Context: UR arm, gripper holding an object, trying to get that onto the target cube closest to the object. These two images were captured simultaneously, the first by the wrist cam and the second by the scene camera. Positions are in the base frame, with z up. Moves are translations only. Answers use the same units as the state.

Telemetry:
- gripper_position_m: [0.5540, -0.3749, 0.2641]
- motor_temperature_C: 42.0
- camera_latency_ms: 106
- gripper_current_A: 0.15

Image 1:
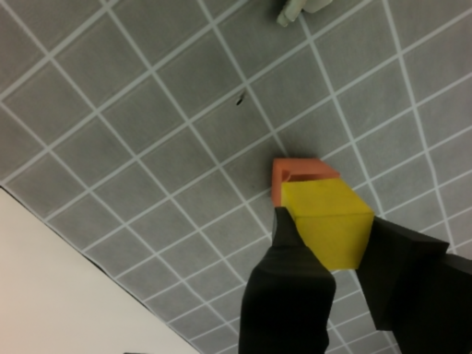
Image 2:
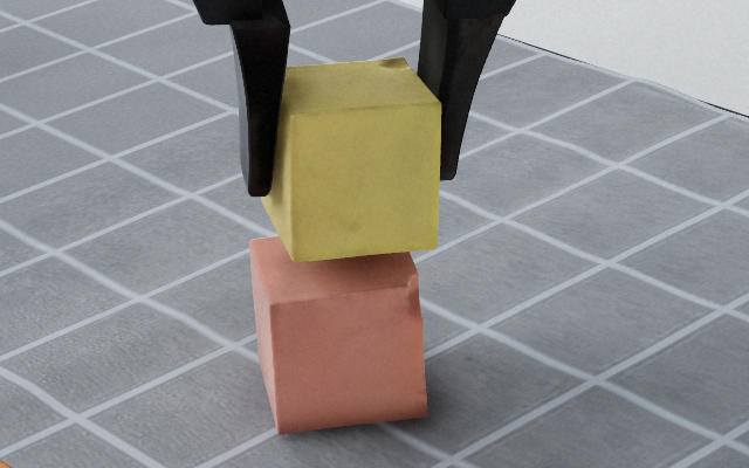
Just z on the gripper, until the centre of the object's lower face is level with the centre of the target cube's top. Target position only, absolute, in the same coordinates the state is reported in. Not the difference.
[0.5540, -0.3749, 0.2561]
